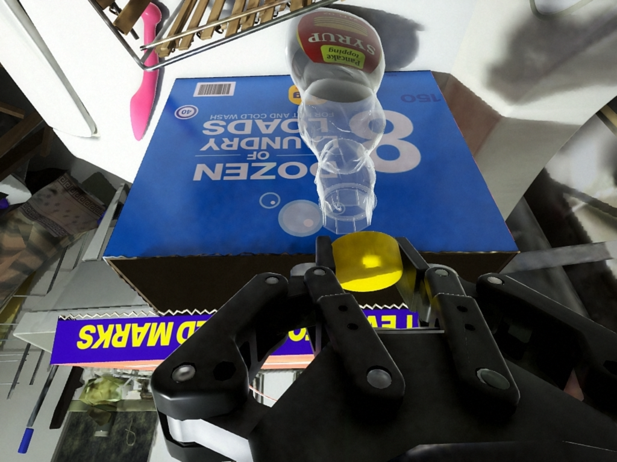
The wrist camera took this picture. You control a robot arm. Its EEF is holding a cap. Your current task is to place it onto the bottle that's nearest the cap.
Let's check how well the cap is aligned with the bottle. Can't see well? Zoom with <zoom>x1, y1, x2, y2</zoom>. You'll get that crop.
<zoom>280, 140, 450, 310</zoom>
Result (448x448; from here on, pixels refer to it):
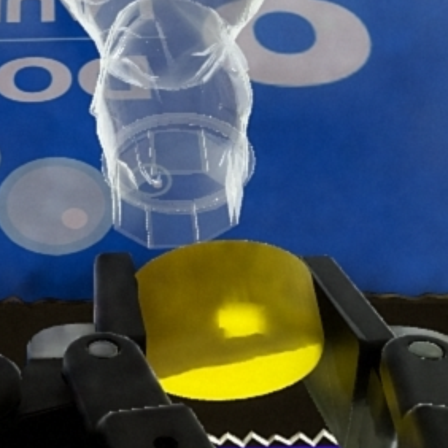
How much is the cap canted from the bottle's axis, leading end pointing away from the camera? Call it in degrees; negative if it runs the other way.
-0.4
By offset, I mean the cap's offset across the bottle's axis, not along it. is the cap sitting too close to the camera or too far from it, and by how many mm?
too close to the camera, 12.2 mm
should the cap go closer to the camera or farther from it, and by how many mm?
farther from the camera, 12.2 mm
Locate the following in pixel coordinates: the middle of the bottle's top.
[176, 211]
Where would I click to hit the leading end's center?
[218, 290]
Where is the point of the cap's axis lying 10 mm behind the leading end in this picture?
[224, 336]
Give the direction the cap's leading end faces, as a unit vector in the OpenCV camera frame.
[-0.02, -0.81, 0.58]
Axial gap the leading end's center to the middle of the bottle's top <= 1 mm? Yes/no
No
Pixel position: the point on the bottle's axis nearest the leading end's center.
[188, 325]
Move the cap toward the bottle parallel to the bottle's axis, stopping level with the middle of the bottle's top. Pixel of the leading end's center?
[203, 173]
